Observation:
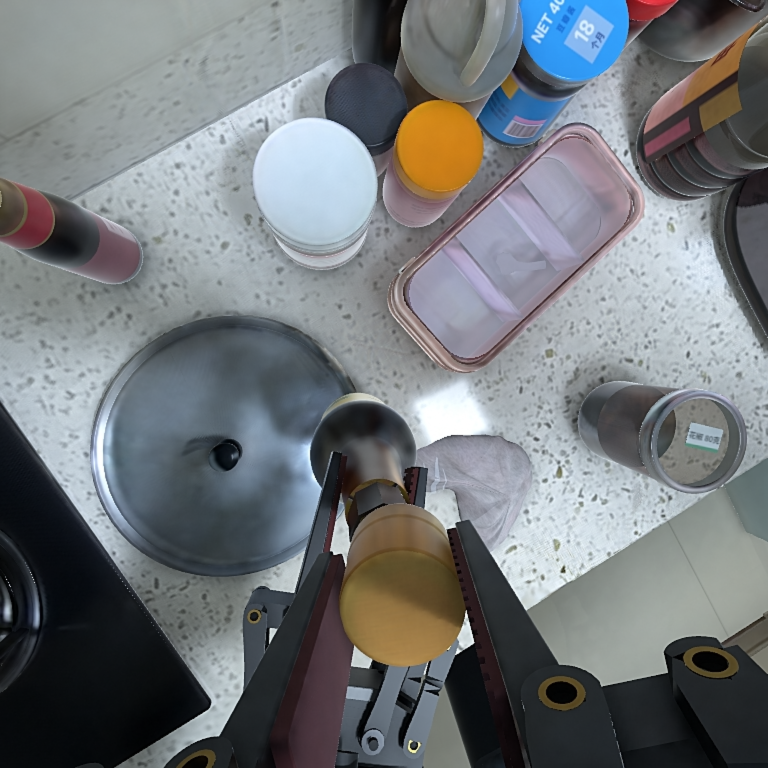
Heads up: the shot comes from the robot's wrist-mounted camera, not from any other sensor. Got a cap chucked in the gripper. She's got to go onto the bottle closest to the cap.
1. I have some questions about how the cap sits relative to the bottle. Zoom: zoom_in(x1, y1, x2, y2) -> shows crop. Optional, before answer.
zoom_in(240, 410, 480, 650)
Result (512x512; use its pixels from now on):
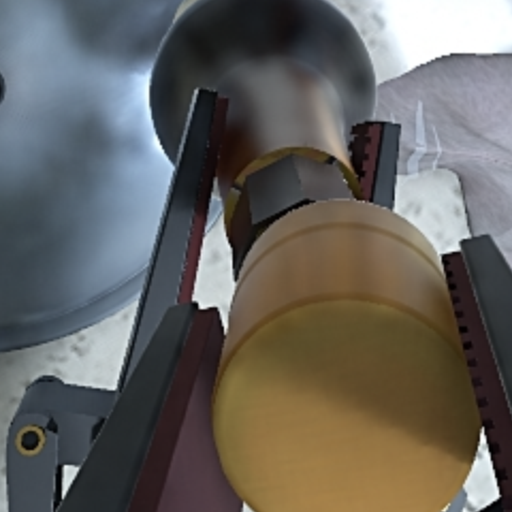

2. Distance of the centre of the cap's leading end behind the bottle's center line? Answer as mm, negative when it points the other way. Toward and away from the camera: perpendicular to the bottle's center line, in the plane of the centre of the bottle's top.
-8.4

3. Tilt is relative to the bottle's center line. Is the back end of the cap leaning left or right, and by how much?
Left, 8°

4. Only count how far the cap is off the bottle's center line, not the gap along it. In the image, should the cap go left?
Yes

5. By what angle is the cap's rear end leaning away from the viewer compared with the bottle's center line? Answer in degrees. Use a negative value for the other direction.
1
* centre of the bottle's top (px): [309, 271]
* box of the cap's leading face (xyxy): [236, 198, 449, 399]
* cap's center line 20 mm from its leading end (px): [344, 372]
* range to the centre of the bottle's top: 19.8 cm
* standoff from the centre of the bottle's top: 33.1 mm
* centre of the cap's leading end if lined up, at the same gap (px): [332, 358]
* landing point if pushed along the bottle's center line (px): [318, 223]
